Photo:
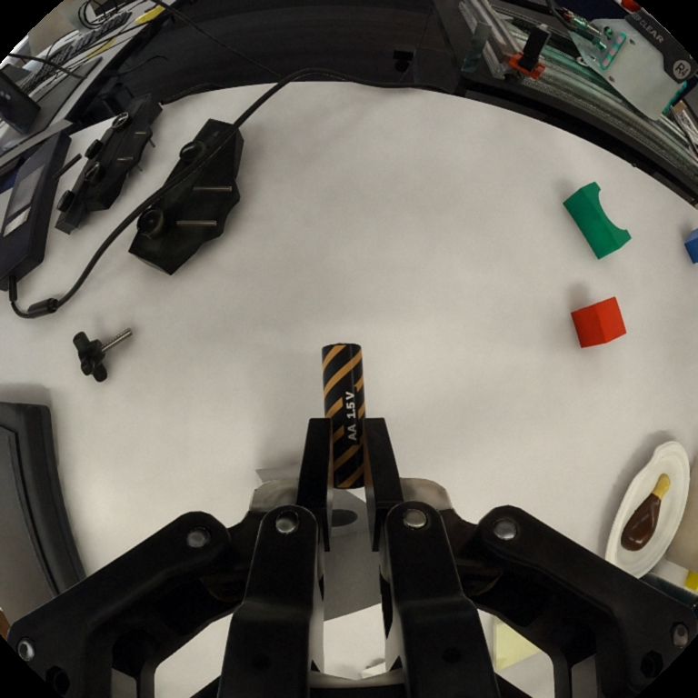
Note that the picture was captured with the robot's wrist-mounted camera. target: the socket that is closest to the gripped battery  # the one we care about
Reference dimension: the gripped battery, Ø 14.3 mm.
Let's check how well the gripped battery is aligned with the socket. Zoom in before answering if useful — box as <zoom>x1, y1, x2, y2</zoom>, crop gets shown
<zoom>220, 310, 460, 550</zoom>
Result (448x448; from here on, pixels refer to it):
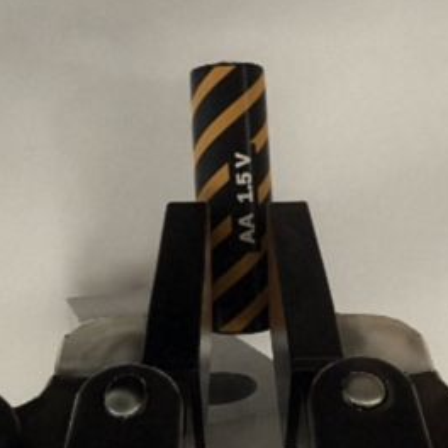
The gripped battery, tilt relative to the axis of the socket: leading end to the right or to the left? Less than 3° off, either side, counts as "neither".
neither
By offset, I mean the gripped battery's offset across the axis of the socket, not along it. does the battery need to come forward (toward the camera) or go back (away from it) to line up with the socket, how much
back, 2.5 mm
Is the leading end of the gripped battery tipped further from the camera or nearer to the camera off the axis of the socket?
Nearer
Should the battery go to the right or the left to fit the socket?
It should go to the left.
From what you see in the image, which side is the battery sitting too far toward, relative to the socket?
The right
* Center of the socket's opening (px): (215, 387)
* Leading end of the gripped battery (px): (241, 326)
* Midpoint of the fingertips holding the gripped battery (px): (238, 244)
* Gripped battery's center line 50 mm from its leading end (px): (226, 62)
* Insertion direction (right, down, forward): [0.07, 0.99, -0.12]
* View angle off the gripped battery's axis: 76°
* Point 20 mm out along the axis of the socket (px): (207, 292)
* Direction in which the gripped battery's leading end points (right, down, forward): [0.06, 0.98, -0.19]
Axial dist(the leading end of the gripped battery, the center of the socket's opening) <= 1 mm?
No
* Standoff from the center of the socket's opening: 0.0135 m
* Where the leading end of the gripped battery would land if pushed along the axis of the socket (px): (245, 390)
